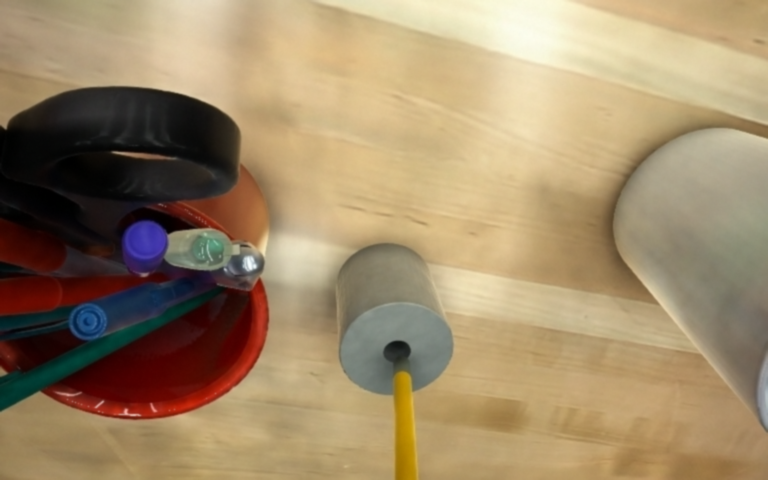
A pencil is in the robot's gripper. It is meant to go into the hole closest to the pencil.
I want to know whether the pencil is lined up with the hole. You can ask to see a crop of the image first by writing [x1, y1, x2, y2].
[340, 290, 460, 410]
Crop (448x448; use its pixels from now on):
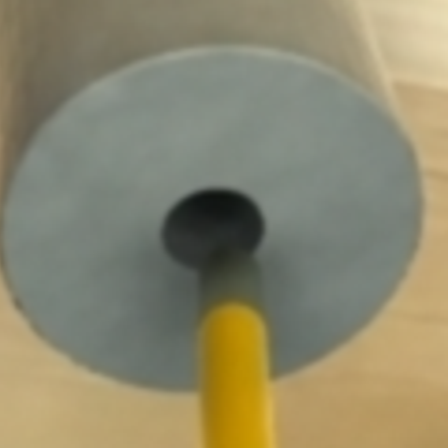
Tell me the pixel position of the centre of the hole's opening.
(213, 230)
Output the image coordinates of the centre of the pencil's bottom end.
(229, 266)
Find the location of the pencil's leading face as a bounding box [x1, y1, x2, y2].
[202, 242, 256, 291]
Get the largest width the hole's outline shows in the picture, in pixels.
103 px
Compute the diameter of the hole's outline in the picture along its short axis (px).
82 px
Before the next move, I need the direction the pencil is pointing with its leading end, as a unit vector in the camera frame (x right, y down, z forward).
[0.01, -0.27, 0.96]
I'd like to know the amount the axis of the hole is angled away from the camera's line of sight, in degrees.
38.8°
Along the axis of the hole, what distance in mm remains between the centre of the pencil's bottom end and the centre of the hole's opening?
2.0 mm
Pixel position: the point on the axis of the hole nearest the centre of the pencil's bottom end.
(215, 241)
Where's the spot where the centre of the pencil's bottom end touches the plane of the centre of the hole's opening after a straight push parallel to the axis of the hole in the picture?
(227, 255)
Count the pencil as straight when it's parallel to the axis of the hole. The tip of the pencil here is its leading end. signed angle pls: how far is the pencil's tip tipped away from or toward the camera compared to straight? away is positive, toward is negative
+12.1°
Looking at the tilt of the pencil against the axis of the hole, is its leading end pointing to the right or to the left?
Right
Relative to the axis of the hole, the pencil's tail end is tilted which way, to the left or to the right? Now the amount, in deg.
Left, 4.5°
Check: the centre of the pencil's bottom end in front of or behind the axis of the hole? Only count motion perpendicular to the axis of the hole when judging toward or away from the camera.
Behind
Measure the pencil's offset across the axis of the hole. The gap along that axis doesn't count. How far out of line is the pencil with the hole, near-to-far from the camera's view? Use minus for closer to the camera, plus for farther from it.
+4.0 mm
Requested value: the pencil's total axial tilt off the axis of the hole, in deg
12.9°
